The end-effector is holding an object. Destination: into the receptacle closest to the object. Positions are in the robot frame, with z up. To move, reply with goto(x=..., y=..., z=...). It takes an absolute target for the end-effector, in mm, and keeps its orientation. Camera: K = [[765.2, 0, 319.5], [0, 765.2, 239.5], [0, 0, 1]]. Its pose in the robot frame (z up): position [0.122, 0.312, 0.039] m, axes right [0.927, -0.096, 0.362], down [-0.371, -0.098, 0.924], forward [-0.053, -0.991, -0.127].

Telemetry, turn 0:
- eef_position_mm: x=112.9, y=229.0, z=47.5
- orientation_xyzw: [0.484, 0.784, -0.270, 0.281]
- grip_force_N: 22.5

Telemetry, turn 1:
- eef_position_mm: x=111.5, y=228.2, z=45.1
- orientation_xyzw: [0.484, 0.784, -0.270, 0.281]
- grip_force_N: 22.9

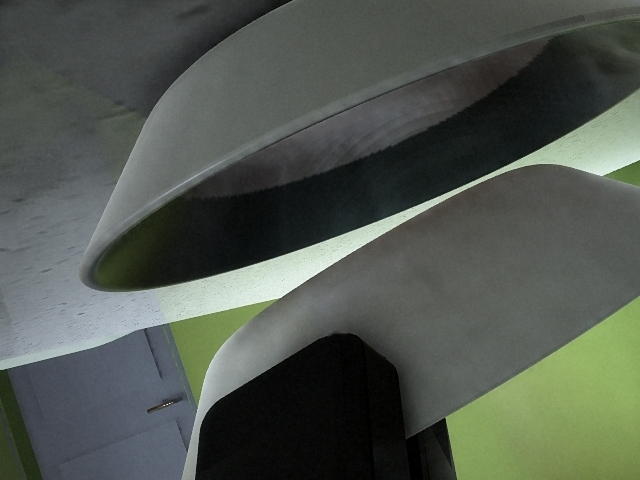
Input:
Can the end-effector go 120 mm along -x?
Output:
goto(x=-8.5, y=228.2, z=45.1)
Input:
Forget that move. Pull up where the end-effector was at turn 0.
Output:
x=112.9, y=229.0, z=47.5
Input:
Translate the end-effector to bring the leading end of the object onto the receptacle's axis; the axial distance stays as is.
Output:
goto(x=117.3, y=233.3, z=45.1)
